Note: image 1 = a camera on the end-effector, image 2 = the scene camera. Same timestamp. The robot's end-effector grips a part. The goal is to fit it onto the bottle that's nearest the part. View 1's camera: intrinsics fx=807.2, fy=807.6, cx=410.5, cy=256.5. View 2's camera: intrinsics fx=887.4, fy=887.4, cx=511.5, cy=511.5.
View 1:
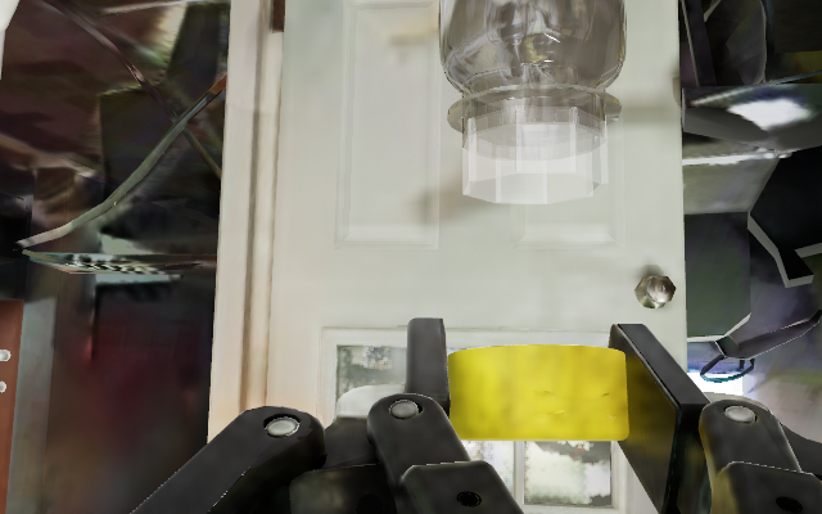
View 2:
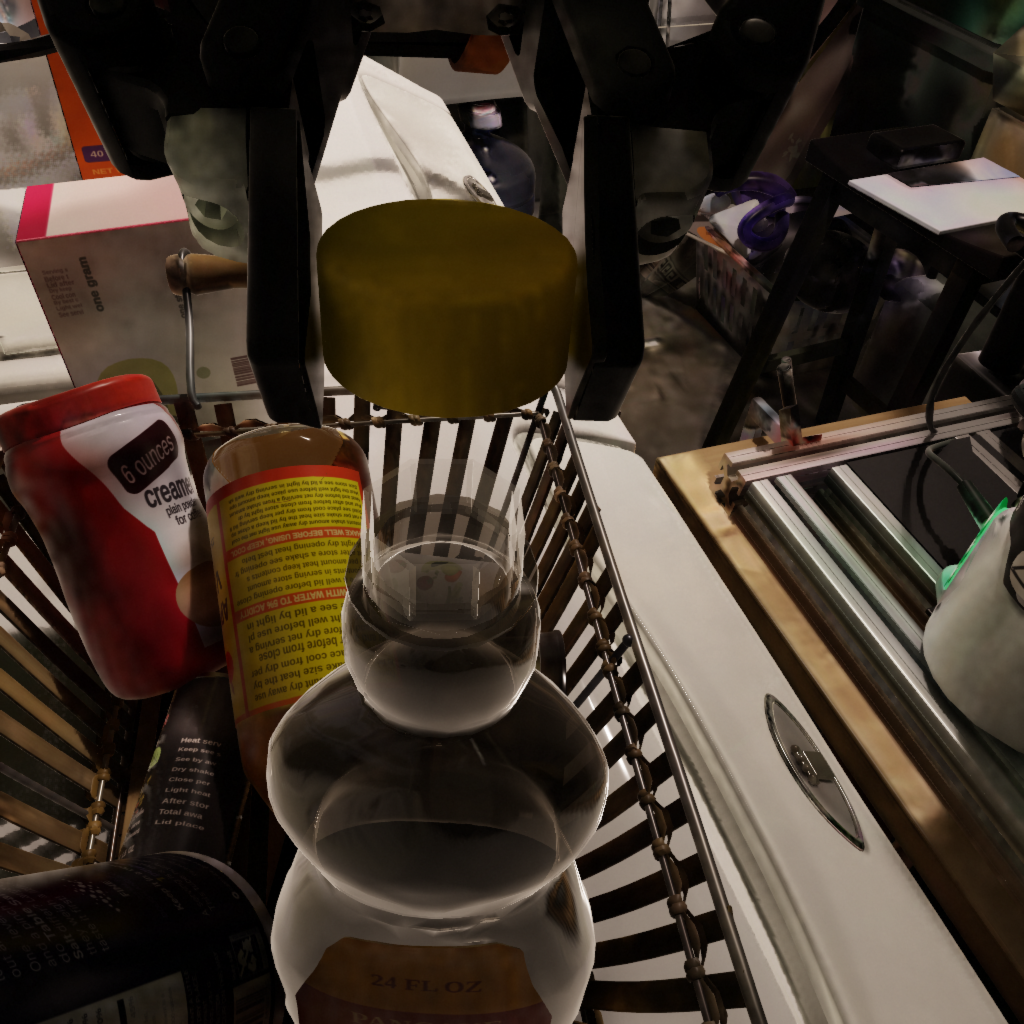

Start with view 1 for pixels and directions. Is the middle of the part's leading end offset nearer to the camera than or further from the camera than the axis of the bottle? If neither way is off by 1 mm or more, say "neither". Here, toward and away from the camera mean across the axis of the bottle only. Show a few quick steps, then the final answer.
View 1: leading end at (534, 355), bottle at (533, 189)
View 2: leading end at (446, 352), bottle at (443, 510)
Let g be the gap along the axis, d the offset away from view 1's camera, and s the offset to the right in view 1
s ≈ 0.1 mm
In view 1 it looks 32.2 mm out along the axis: 0.97 g + 0.23 d = 32.2
In view 2 it looks 22.4 mm out along the axis: 0.72 g - 0.68 d + 0.14 s = 22.4
Solving: g = 32.8 mm, d = 1.8 mm
Final answer: Further
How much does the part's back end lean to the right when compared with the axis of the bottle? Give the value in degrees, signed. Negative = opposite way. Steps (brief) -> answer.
Leading end at (534, 355)
10 mm back along its center line: (536, 407)
If it were straight, that would be at (534, 407)
The difference has a component of 1.4 px to the right
At about 5.24 px/mm, that's 1.4 / 5.24 = 0.3 mm
Its back end leans asin(0.3 / 10) = 2° that way, so its leading end points to the left
Final answer: 2
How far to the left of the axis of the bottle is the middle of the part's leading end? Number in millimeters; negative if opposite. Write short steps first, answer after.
Leading end at (534, 355), bottle at (533, 189)
Gap along the axis ≈ 32.8 mm
Pushed straight on, it lands at (533, 191)
Its miss has a component of 0.4 px to the right
Scale that way ≈ 5.04 px/mm
Offset = 0.4 / 5.04 = 0.1 mm
Final answer: -0.1
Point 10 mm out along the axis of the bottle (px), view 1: (533, 239)
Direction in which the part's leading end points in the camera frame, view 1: [0.00, -0.97, 0.23]
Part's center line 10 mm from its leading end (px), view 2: (447, 286)
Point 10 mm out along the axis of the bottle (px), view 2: (443, 465)
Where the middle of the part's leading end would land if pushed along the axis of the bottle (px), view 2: (445, 516)
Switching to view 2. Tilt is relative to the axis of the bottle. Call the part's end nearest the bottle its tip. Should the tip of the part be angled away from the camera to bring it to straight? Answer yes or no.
yes
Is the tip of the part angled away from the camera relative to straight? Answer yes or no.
no
